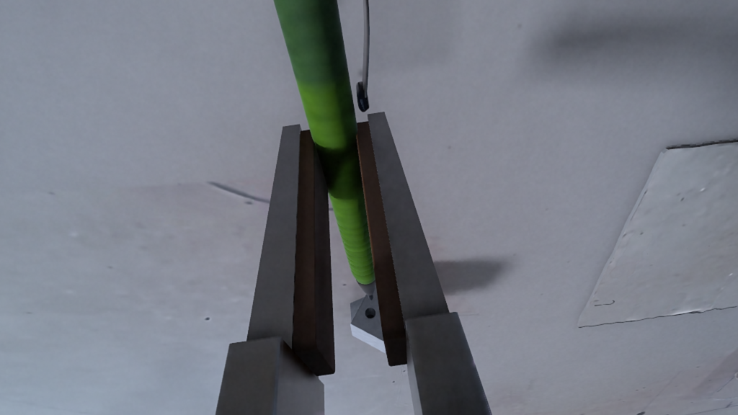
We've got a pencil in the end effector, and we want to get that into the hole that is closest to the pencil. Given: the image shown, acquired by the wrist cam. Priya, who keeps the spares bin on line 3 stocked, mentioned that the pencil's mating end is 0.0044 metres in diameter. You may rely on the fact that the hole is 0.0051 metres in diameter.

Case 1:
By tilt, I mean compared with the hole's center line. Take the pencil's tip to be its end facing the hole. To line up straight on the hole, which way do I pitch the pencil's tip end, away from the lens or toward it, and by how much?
Away from the lens, 4.4°

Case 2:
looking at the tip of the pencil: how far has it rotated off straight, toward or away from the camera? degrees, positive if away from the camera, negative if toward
-4.4°

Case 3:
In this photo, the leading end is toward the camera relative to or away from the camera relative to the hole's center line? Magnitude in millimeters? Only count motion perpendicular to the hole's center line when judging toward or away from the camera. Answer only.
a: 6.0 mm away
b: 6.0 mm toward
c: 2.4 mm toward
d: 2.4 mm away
c

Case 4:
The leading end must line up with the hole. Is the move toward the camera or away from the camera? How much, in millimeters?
Away, 2.4 mm
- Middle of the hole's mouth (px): (370, 313)
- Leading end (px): (371, 300)
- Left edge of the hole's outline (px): (364, 313)
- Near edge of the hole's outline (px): (370, 318)
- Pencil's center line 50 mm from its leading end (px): (357, 231)
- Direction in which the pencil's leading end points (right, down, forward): [0.09, 0.62, 0.78]
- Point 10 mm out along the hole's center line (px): (370, 306)
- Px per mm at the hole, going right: 2.1
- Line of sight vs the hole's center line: 16.9°
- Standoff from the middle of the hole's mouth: 25.4 mm
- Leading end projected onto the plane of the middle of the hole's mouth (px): (371, 318)
